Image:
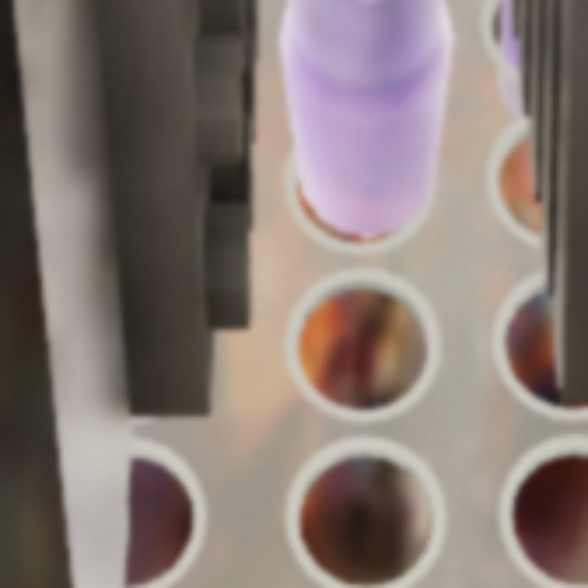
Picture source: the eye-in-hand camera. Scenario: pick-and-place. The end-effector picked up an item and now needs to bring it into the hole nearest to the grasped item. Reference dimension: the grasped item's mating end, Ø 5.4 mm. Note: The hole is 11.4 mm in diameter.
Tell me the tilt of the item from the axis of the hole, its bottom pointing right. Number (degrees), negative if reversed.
0
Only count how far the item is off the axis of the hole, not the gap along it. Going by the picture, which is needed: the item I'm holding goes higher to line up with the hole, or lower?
lower
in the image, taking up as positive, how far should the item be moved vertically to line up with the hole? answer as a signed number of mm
-4.0 mm
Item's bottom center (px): [367, 230]
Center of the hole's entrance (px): [362, 344]
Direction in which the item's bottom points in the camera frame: [0.04, 0.42, 0.91]
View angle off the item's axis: 16°
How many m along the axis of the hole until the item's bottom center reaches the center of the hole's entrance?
Hard to tell when looking along the axis: probably 0.0060 to 0.0300 m. A side view would help.
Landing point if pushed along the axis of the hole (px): [367, 299]
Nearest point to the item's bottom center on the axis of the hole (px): [362, 278]
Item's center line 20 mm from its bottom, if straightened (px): [367, 153]
